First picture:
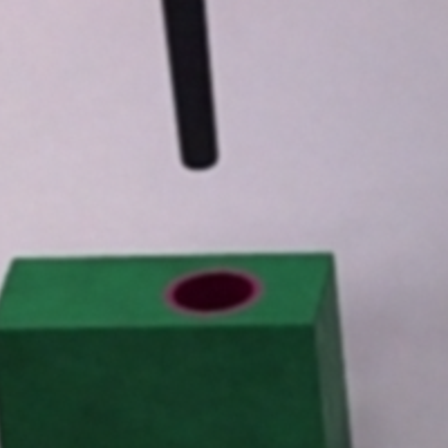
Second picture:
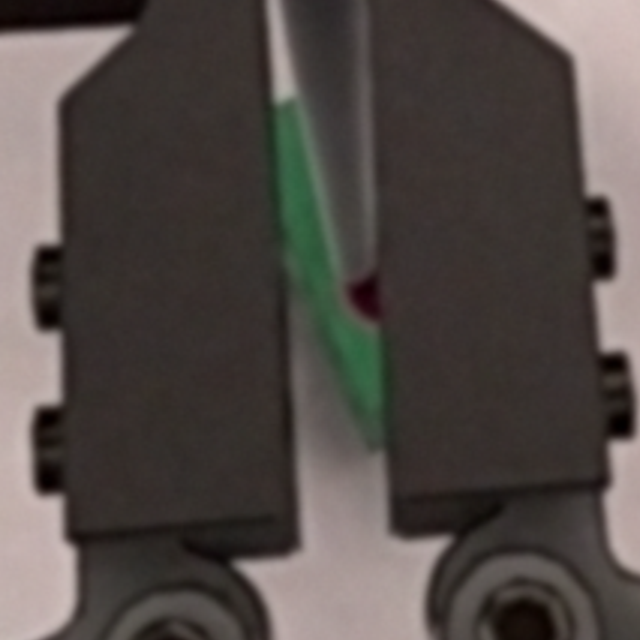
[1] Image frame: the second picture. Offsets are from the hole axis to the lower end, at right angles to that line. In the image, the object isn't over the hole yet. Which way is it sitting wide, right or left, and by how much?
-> Left, 4.3 mm
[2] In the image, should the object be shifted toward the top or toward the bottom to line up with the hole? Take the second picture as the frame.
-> Toward the top
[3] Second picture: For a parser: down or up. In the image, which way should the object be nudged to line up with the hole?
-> up
